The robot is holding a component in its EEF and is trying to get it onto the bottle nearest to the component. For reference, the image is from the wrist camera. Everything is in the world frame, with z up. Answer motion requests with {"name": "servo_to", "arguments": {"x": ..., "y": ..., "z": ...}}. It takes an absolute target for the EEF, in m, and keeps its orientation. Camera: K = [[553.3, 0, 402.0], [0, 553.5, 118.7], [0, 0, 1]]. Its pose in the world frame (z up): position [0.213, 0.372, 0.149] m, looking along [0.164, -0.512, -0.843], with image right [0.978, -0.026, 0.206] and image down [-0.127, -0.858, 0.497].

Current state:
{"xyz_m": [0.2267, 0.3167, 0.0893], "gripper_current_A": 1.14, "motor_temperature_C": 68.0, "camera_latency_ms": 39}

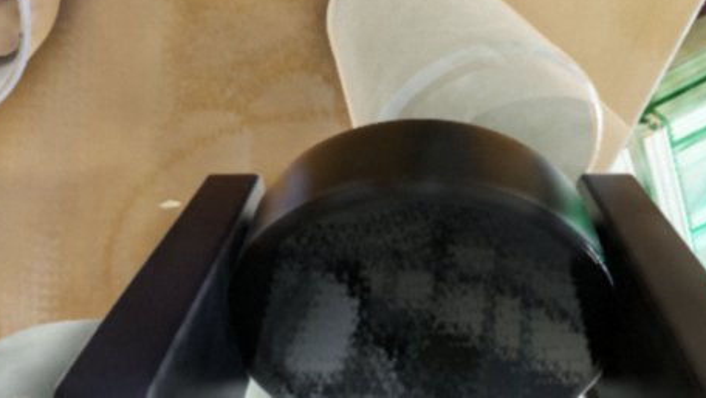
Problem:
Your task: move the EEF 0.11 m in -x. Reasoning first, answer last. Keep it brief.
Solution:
Now at [0.2267, 0.3167, 0.0893]
Move by [-0.1100, 0.0000, 0.0000]
x: 0.2267 - 0.1100 = 0.1167
y: 0.3167 + 0.0000 = 0.3167
z: 0.0893 + 0.0000 = 0.0893
Final answer: {"name": "servo_to", "arguments": {"x": 0.1167, "y": 0.3167, "z": 0.0893}}
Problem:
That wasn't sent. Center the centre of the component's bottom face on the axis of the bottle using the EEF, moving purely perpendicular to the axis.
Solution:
{"name": "servo_to", "arguments": {"x": 0.2447, "y": 0.3148, "z": 0.0893}}
